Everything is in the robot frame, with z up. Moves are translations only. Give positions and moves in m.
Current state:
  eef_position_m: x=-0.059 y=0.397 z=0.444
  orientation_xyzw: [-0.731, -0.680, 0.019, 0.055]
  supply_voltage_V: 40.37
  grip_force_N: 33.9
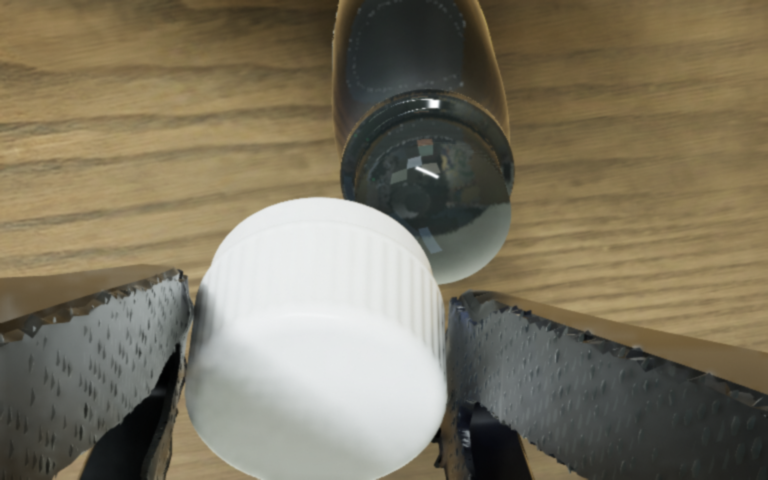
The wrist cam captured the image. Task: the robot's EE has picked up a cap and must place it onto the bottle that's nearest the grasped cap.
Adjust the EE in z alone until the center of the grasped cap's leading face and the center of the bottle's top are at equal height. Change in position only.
x=0.000 y=0.000 z=-0.022

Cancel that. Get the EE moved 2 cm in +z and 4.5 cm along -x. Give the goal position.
x=-0.104 y=0.397 z=0.464
